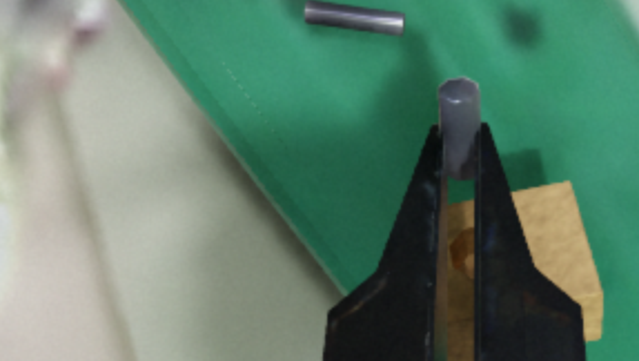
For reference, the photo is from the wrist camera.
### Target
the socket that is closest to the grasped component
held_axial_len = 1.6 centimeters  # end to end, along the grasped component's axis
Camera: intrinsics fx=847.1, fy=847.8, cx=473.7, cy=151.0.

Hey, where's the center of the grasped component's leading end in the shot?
(462, 167)
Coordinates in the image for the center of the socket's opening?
(480, 251)
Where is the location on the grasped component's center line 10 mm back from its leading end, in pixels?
(460, 119)
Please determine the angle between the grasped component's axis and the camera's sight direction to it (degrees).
42
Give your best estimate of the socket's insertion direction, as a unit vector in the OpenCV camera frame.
[0.10, 0.60, 0.79]
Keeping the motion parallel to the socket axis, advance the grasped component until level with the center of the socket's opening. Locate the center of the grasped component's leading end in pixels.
(480, 264)
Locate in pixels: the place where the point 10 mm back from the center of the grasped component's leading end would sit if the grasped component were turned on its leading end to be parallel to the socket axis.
(454, 125)
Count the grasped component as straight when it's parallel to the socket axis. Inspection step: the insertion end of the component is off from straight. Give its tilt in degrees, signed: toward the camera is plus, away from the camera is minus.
5°
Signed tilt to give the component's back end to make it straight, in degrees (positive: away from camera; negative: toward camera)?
-5°
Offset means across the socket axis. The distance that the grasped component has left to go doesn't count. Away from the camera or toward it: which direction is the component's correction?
Away from the camera.
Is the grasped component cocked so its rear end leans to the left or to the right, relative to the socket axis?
right
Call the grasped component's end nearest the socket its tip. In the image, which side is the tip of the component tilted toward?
Left
